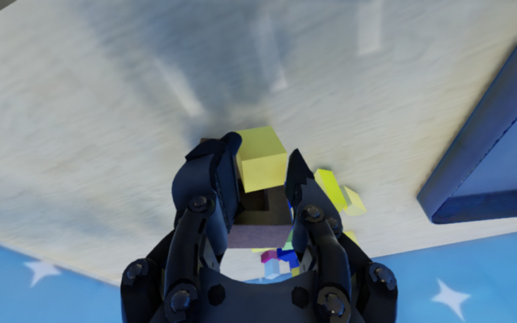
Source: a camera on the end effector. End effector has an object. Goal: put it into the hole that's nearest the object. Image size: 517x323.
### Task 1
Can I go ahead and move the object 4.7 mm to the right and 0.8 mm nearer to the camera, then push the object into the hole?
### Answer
Not yet. That move goes the wrong way. Swing the object's back end 7° to the right, pivoting on its leading end. Turn it 12° clockwise, as seen from its back end. Move the object 4.7 mm to the left and 0.8 mm nearer to the camera. Then push it straight in.
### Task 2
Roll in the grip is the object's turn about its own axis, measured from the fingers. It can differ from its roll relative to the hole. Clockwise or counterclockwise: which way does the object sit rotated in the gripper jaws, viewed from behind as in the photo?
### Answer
Counterclockwise
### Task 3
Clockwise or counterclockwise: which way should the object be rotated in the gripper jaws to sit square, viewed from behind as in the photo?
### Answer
Clockwise
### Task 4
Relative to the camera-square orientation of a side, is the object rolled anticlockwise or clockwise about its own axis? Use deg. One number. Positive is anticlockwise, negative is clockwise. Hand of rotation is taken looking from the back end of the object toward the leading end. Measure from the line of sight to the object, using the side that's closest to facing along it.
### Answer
14
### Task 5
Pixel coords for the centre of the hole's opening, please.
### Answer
[250, 193]
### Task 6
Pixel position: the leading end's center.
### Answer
[259, 172]
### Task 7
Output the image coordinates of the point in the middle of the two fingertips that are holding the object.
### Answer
[264, 158]
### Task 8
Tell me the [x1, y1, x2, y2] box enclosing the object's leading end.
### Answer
[236, 155, 284, 193]
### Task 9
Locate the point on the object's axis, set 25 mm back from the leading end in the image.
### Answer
[258, 145]
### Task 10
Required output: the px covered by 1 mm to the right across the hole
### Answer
1.2
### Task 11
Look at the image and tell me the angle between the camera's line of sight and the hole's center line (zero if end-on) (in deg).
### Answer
39°
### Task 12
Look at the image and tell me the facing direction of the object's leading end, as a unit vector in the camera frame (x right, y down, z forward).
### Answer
[0.02, 0.74, 0.67]
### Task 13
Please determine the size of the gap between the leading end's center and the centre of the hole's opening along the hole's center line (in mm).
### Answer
24.2 mm
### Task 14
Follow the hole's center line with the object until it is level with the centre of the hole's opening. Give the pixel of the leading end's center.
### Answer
[256, 193]
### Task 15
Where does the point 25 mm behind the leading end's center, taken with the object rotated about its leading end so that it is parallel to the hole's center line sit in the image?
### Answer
[262, 145]
